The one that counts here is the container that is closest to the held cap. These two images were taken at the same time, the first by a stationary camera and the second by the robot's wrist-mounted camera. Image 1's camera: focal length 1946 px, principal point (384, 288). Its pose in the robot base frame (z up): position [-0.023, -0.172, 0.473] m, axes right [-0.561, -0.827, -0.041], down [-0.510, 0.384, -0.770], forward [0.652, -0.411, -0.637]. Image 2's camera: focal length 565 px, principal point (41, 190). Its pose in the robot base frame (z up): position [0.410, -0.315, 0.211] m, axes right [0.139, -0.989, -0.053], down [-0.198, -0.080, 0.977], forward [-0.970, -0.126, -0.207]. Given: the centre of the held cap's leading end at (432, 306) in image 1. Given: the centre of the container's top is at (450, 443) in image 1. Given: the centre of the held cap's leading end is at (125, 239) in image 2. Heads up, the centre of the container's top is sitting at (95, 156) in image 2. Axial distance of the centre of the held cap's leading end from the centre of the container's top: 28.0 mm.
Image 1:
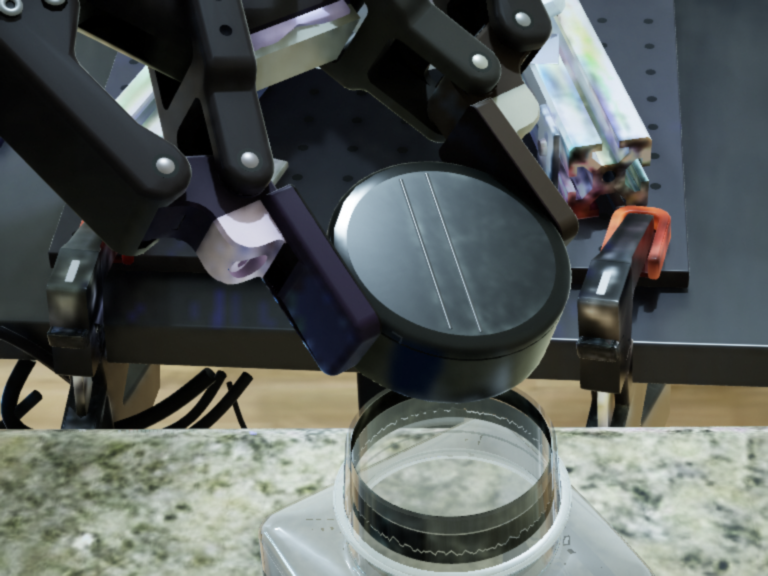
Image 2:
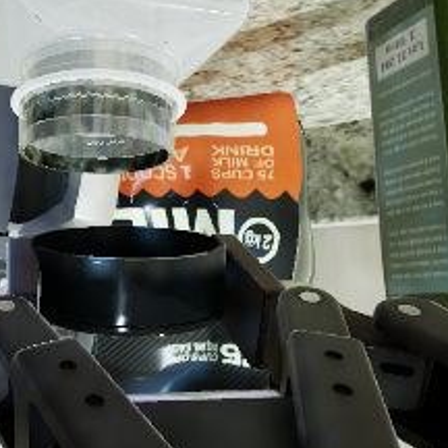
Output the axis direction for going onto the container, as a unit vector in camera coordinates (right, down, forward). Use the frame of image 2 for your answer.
[0.05, -0.98, 0.21]
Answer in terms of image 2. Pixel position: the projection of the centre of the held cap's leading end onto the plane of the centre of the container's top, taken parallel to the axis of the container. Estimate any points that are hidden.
(127, 145)
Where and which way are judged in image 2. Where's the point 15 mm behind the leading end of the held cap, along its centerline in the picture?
(124, 291)
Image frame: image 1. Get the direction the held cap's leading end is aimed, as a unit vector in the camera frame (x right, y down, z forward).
[-0.20, 0.63, 0.75]
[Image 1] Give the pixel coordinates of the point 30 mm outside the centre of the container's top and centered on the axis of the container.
(448, 344)
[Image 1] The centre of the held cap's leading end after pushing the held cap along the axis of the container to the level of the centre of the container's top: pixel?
(435, 397)
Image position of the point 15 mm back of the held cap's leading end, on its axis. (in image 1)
(447, 263)
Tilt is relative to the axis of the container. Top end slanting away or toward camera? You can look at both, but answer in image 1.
toward
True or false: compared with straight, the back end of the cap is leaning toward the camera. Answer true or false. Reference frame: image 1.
true
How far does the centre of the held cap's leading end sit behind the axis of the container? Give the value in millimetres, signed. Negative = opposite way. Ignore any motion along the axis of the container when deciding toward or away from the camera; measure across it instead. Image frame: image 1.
+15.5
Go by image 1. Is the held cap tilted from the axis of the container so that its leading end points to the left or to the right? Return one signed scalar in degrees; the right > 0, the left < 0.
-14
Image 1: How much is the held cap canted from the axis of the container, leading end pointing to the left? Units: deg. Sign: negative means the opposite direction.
+14
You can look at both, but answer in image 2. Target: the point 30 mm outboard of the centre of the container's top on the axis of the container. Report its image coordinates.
(92, 250)
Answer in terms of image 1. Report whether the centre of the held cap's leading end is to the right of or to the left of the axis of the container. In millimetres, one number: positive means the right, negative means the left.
-3.2
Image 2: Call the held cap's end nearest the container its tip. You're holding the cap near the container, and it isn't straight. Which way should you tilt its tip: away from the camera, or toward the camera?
away
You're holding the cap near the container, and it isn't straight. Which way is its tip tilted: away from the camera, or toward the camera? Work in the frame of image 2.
toward
